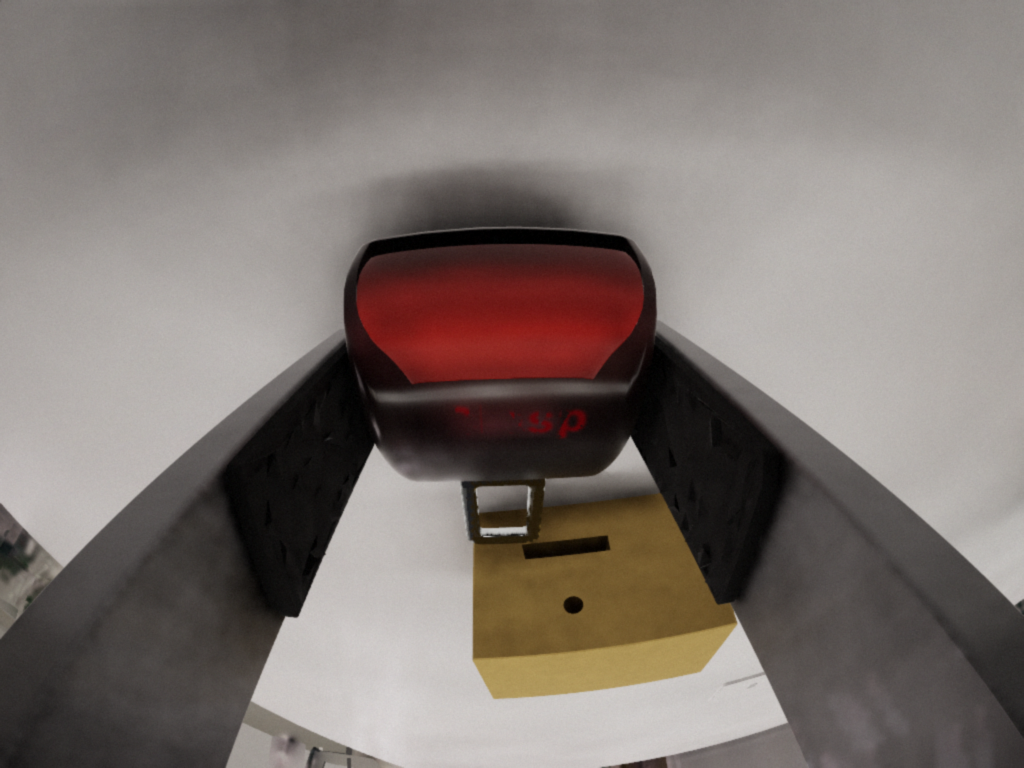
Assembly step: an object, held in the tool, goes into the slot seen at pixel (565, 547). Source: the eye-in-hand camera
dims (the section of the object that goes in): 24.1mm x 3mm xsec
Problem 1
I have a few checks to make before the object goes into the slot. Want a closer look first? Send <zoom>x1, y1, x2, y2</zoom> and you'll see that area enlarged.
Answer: <zoom>300, 190, 730, 620</zoom>
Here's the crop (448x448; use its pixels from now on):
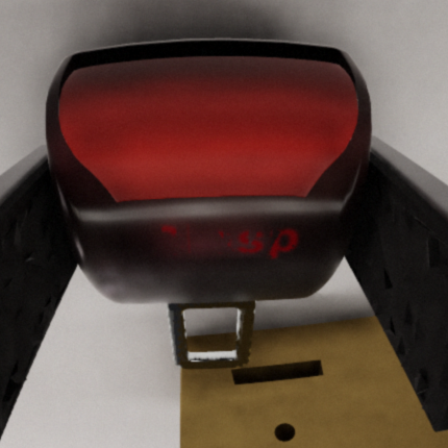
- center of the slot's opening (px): (277,372)
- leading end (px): (211,365)
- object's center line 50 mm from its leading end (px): (209,237)
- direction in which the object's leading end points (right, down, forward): [-0.01, 0.75, 0.66]
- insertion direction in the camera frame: [0.09, 0.79, 0.61]
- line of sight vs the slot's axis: 32 deg
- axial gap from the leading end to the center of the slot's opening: 10.7 mm
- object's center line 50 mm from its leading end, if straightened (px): (185,228)
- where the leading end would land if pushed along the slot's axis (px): (215,384)

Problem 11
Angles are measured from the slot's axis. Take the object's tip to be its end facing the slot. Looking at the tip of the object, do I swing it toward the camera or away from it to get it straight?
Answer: Toward

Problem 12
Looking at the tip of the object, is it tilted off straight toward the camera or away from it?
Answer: Away

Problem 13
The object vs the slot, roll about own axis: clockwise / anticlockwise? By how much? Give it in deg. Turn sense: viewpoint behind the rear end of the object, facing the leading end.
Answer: 0 deg

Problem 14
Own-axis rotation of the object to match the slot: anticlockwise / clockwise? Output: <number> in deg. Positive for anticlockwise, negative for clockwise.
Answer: 0

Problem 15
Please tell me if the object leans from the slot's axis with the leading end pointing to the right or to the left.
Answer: left

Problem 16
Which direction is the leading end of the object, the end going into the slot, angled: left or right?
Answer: left

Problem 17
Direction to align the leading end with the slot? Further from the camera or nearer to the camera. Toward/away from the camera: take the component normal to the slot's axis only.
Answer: further
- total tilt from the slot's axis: 7 deg
